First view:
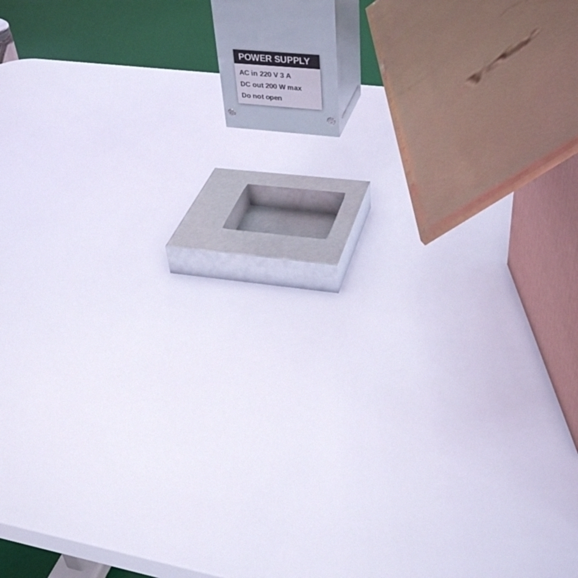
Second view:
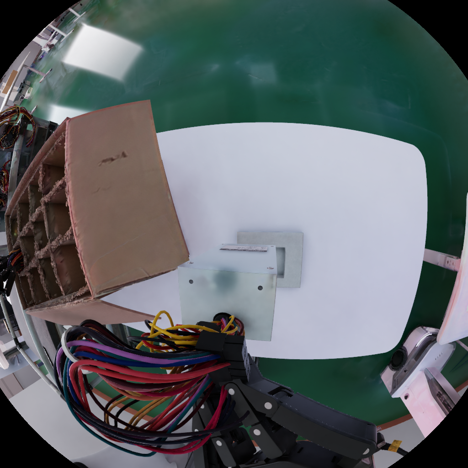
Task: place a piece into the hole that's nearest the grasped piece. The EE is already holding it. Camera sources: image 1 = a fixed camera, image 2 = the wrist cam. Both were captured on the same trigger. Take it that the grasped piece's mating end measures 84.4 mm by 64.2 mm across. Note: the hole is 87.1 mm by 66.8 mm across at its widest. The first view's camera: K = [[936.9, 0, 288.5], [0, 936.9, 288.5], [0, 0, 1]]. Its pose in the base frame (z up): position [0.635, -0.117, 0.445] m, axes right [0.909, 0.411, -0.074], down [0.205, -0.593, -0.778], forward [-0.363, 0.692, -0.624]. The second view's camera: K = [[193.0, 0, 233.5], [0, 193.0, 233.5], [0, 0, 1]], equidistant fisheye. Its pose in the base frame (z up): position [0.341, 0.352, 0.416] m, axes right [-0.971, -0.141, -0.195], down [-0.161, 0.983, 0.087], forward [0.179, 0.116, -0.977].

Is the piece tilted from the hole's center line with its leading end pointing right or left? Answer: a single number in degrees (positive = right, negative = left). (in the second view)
0

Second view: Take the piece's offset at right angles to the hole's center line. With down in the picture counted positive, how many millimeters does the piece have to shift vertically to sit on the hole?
21.1 mm

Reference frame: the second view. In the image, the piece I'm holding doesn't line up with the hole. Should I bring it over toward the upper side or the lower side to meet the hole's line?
lower

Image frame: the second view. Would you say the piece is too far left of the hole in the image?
Yes

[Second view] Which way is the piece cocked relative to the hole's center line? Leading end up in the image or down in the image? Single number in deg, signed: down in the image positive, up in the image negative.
0

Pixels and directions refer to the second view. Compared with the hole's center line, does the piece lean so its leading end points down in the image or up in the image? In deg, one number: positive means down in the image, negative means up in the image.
0

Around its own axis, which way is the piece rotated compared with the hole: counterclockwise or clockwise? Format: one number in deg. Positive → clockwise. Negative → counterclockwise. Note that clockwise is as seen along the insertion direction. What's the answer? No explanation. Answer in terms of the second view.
1
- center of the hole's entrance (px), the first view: (285, 210)
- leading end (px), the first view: (294, 110)
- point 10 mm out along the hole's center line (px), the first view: (284, 200)
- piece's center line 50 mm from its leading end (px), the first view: (290, 45)
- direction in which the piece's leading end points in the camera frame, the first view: [0.07, 0.78, 0.62]
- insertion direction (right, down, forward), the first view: [0.07, 0.78, 0.62]
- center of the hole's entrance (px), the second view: (264, 262)
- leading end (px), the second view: (248, 264)
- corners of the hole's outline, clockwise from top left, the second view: (243, 246), (285, 247), (284, 278), (243, 276)
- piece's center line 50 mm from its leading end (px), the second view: (243, 273)
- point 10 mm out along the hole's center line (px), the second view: (264, 263)
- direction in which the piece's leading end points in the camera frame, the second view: [0.20, -0.09, 0.98]
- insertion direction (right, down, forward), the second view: [0.20, -0.09, 0.98]
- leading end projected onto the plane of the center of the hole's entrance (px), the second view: (254, 252)
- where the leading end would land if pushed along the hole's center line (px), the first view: (303, 227)

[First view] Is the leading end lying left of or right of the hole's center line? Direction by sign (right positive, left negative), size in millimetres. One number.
14.0

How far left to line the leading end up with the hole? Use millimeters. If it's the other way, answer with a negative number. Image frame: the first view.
14.0

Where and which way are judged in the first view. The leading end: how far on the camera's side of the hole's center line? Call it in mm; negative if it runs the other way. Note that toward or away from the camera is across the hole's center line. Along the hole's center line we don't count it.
26.9

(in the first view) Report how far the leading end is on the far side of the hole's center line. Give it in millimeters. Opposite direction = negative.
-26.9
